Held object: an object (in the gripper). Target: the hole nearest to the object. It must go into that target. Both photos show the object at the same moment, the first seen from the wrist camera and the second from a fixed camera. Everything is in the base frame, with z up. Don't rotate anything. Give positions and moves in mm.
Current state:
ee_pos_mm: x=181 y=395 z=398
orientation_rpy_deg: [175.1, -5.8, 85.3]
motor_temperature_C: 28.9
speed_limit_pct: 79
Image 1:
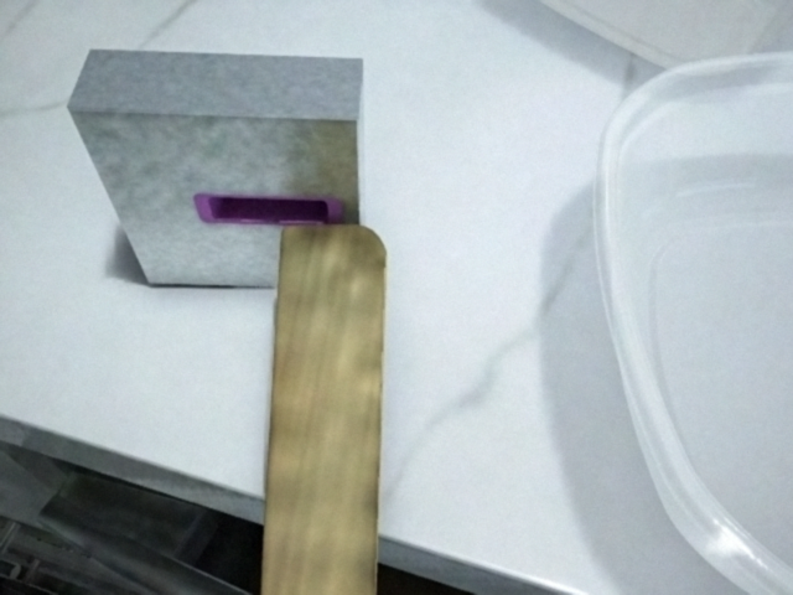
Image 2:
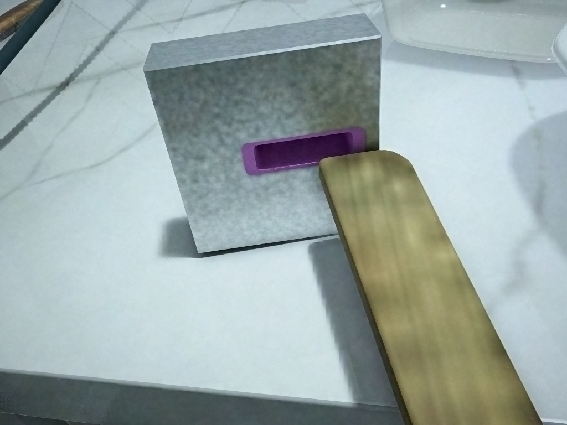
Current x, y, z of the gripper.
x=181 y=395 z=398
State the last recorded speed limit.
79%
